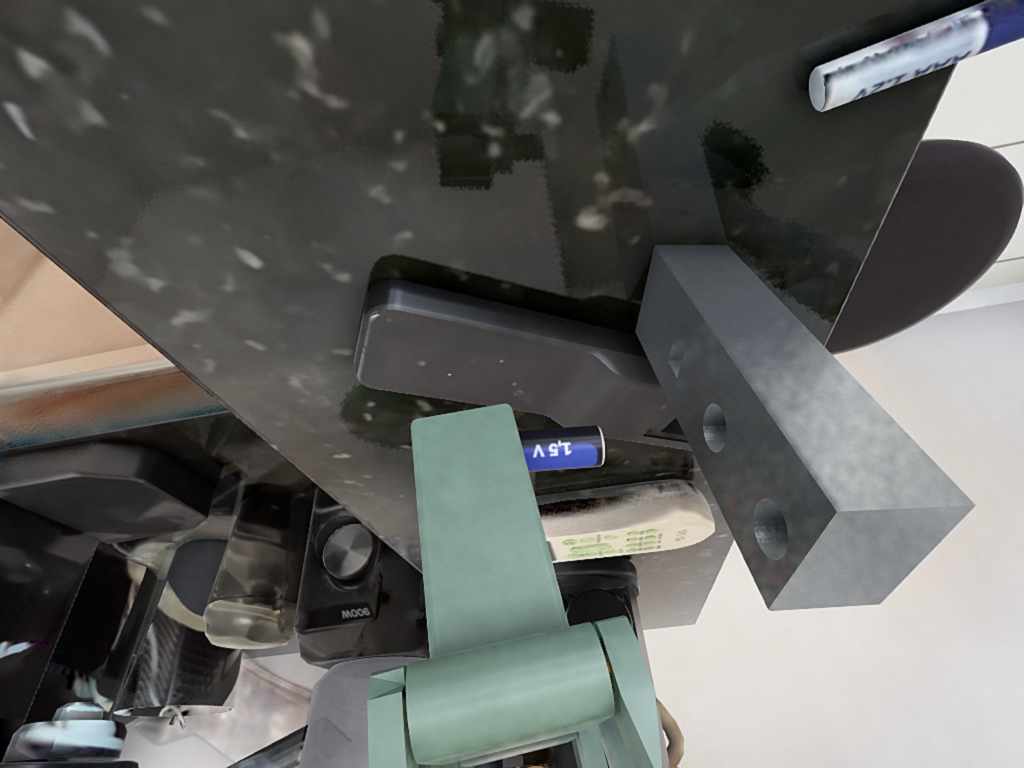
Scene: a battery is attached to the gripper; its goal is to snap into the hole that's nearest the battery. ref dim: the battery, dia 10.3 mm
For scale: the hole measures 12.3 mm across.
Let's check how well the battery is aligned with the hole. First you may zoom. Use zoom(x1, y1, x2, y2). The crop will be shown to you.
zoom(480, 280, 790, 590)
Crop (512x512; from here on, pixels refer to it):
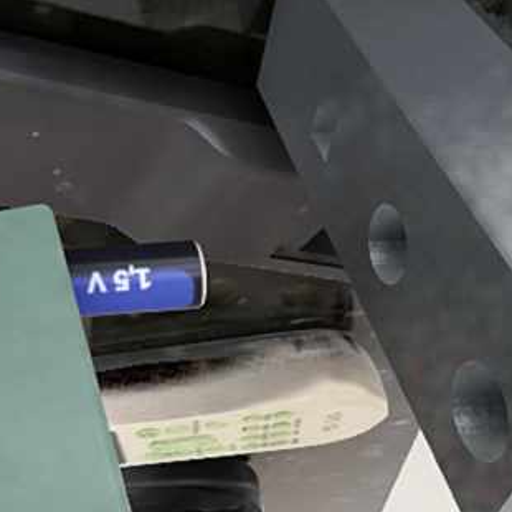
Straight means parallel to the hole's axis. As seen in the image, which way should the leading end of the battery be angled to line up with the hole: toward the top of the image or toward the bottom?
bottom
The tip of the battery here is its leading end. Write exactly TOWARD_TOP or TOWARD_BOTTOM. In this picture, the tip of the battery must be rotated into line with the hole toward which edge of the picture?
TOWARD_BOTTOM
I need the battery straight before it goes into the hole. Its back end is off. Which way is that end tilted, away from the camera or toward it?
Away from the camera.
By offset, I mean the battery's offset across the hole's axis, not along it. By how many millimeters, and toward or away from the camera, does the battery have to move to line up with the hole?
1.4 mm toward the camera.
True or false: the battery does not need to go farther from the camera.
True
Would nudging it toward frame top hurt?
No
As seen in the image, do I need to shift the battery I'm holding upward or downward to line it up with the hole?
upward
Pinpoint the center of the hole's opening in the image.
(387, 244)
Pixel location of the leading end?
(200, 273)
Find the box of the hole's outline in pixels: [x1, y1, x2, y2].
[368, 203, 407, 284]
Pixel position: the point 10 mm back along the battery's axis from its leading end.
(135, 278)
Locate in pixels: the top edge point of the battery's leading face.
(197, 239)
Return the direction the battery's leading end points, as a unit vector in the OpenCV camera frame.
[1.00, -0.07, 0.04]
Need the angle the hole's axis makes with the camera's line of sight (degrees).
63.9°
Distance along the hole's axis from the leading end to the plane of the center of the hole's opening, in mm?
28.8 mm
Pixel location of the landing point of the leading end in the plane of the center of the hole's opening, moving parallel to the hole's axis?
(384, 267)
